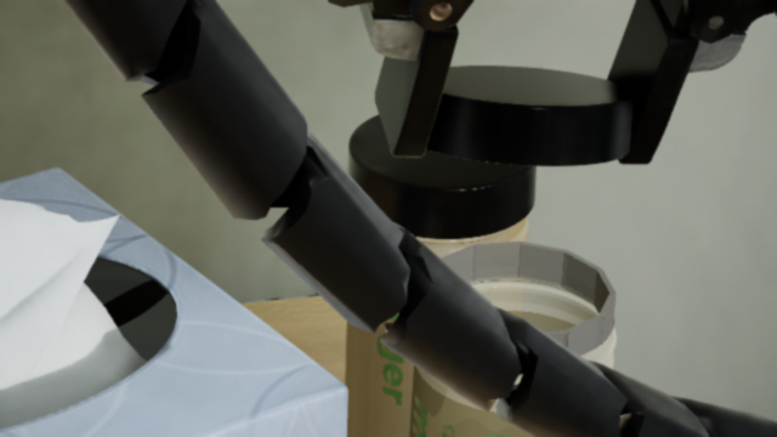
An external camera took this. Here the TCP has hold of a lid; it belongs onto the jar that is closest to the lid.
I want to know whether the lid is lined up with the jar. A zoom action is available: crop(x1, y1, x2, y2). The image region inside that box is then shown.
crop(290, 7, 720, 437)
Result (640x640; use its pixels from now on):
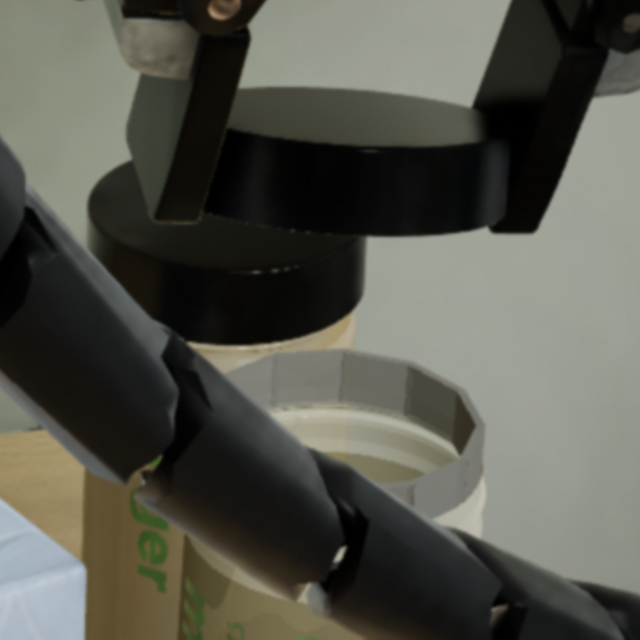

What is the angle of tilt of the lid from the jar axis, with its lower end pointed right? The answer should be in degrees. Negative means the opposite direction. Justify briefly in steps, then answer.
Lower end at [338, 201]
10 mm back along its center line: [343, 136]
If it were straight, that would be at [342, 141]
The difference has a component of 0.4 px right
At about 6.67 px/mm, that's 0.4 / 6.67 = 0.1 mm
Its back end leans asin(0.1 / 10) = 1° that way, so its lower end points left
Final answer: -1

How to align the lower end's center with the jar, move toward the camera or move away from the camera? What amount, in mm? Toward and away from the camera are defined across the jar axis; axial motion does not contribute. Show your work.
Lower end at [338, 201], jar at [341, 417]
Gap along the axis ≈ 37.9 mm
Pushed straight on, it lands at [323, 418]
Its miss has a component of 2.3 px toward the camera
Scale that way ≈ 3.19 px/mm
Offset = 2.3 / 3.19 = 0.7 mm
Final answer: 0.7 mm away

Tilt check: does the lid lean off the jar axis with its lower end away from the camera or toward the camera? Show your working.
If it were straight, the lid would be seen about 63° from end-on
It's seen about 79° from end-on
Its back end leans 79 - 63 = 16° away from the camera, so its lower end points toward the camera
Final answer: toward

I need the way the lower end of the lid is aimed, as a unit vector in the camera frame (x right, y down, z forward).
[-0.06, 0.97, 0.23]

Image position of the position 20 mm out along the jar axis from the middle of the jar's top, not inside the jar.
[349, 304]

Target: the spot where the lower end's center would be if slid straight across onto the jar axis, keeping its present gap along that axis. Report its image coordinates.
[357, 200]

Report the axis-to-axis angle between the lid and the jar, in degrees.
15
